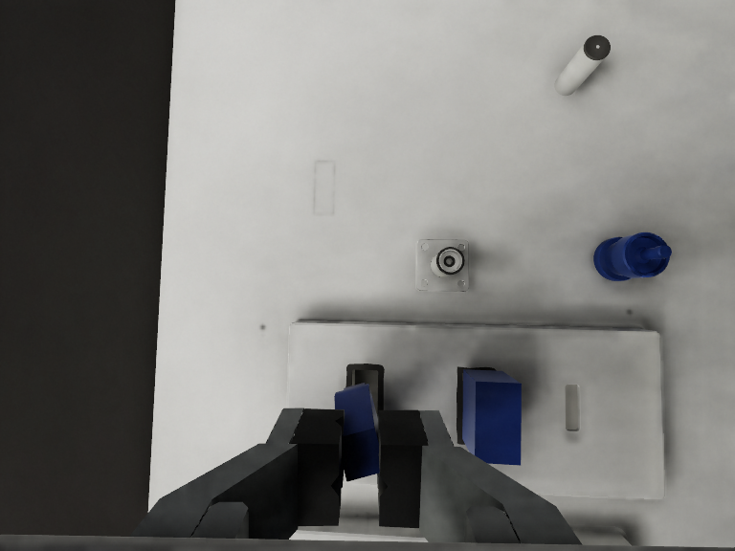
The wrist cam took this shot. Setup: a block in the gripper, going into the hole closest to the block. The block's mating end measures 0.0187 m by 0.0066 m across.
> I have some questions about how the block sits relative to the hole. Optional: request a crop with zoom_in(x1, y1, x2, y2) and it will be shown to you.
zoom_in(290, 360, 430, 500)
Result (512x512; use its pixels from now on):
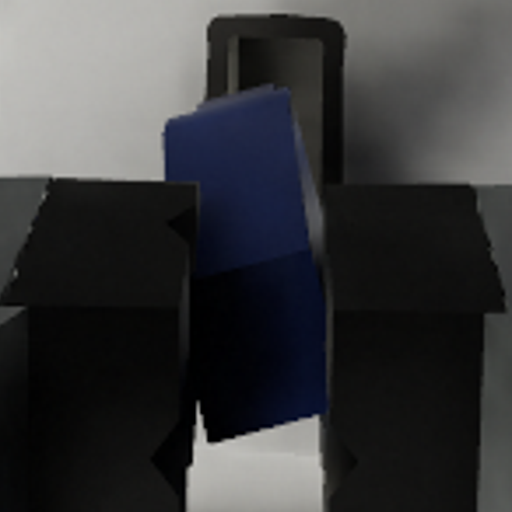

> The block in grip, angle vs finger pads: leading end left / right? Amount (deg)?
Left, 0.2°

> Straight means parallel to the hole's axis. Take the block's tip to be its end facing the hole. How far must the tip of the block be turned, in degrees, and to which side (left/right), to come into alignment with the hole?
3.4 degrees, right

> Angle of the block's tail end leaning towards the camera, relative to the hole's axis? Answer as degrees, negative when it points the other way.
+1.2

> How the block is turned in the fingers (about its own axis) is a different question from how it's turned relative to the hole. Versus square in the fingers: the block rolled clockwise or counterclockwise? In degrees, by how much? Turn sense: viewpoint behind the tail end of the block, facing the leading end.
Counterclockwise, 15.7°

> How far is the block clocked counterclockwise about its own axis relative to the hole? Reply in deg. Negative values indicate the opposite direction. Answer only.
+16.0

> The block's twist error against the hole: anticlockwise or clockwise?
The twist error is anticlockwise.
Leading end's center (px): (264, 204)
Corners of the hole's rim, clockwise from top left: (226, 35), (324, 38), (319, 276), (221, 272)
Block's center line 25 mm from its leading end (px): (260, 332)
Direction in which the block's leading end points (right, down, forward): [0.00, 0.07, 1.00]
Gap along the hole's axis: 6.7 mm
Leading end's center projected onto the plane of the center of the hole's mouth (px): (270, 178)
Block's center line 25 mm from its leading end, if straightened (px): (235, 335)
